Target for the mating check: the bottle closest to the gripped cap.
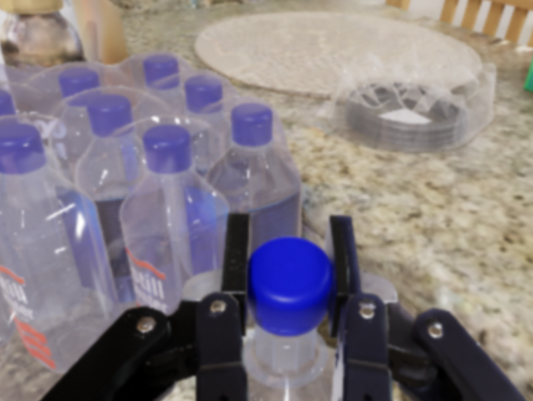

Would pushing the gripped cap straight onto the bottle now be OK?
No. Swing the gripped cap's back end 14° further from the camera, pivoting on its lower end. Then slide it straight on.
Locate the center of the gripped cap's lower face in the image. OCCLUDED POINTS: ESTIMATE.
(288, 300)
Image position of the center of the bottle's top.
(286, 316)
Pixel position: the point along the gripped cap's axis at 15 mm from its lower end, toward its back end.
(289, 276)
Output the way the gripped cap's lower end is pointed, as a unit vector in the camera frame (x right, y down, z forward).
[-0.07, 0.66, 0.75]
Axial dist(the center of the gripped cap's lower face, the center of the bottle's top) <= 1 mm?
No
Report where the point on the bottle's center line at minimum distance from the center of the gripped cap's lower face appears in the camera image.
(287, 300)
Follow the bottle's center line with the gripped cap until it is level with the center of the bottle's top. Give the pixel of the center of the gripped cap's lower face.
(287, 316)
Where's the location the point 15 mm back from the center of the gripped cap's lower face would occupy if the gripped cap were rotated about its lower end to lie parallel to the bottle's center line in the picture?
(289, 267)
